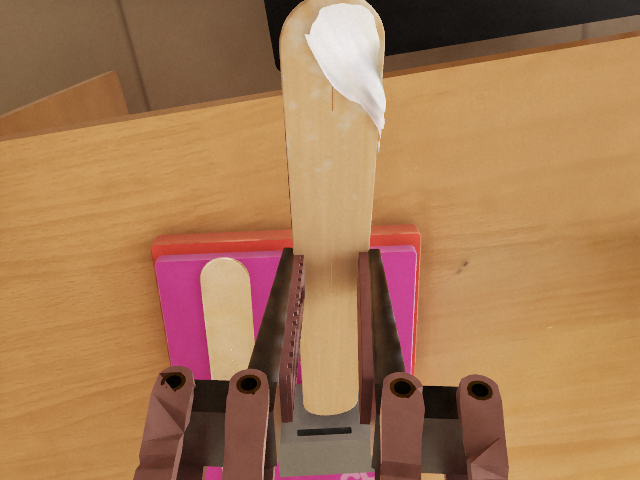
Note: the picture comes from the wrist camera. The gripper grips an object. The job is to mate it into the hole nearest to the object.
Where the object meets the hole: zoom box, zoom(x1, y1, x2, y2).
zoom(220, 260, 440, 480)
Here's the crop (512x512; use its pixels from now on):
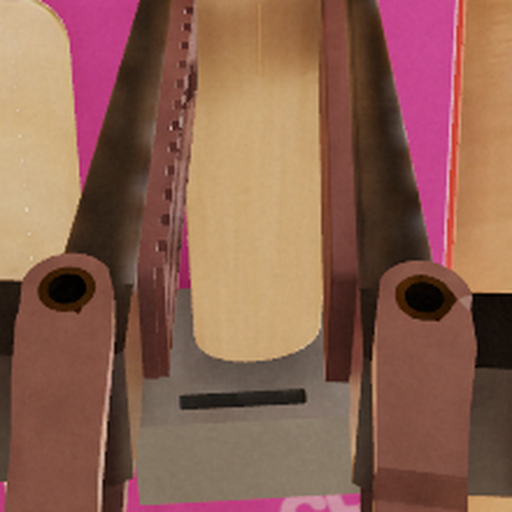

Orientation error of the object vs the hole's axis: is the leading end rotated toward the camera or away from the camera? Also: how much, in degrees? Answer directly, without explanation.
Away, 4°

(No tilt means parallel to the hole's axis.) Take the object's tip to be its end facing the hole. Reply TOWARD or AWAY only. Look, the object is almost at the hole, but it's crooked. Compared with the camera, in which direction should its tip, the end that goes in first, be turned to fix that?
TOWARD

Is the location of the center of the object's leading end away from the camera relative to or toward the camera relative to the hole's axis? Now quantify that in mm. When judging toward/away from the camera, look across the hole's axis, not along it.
Away, 1.8 mm

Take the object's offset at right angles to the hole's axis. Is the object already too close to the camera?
No

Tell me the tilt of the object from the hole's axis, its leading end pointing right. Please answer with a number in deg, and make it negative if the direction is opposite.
0

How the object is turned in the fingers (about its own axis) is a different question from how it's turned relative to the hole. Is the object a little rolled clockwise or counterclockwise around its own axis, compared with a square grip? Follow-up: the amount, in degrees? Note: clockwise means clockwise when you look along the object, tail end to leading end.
Counterclockwise, 8°

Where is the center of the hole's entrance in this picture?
[242, 399]

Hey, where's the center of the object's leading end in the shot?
[256, 358]

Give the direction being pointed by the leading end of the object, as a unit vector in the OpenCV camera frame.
[0.00, 0.69, 0.72]

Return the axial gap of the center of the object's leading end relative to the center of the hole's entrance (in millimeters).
13.9 mm

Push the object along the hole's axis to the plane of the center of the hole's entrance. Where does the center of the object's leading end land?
[256, 392]

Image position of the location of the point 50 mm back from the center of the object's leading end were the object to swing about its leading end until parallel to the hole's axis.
[258, 213]
